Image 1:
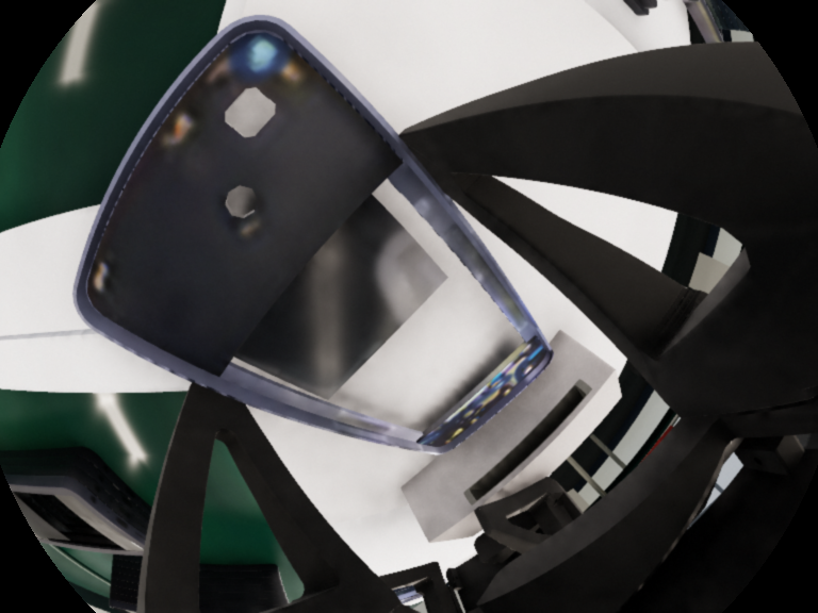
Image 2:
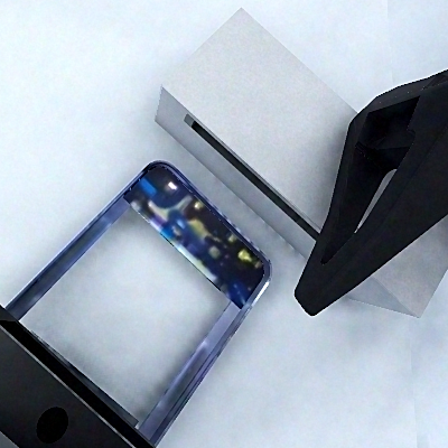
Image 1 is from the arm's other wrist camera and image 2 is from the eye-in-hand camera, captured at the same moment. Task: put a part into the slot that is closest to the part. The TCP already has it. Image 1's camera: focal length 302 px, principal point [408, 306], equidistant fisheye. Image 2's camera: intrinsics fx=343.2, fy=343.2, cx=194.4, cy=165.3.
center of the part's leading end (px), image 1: [496, 406]
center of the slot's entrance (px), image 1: [527, 446]
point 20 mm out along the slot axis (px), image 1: [513, 440]
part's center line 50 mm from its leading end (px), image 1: [448, 377]
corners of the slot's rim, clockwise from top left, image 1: [468, 489], [575, 384], [586, 394], [476, 501]
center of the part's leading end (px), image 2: [218, 211]
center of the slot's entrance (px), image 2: [262, 187]
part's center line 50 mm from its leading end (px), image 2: [144, 300]
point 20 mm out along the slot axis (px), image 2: [232, 224]
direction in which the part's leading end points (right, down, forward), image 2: [0.64, -0.68, 0.36]
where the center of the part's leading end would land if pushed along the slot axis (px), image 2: [238, 188]
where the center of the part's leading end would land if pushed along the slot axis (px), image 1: [508, 412]

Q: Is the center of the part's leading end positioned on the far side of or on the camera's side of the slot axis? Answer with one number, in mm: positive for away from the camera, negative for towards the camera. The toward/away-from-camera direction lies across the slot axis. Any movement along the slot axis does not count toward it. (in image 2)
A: 21.3

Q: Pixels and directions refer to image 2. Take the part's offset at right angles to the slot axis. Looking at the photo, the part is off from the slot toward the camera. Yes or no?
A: No

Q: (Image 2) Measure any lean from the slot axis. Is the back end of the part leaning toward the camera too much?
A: Yes

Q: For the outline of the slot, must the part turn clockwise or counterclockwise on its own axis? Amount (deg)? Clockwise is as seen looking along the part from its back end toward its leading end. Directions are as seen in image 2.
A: counterclockwise, 5 degrees

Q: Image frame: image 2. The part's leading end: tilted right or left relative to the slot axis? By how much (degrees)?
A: 0 degrees

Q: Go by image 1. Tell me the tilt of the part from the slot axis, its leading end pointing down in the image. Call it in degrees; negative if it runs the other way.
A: -1

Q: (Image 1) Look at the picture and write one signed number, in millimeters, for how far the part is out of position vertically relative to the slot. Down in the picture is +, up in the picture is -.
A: -11.3 mm
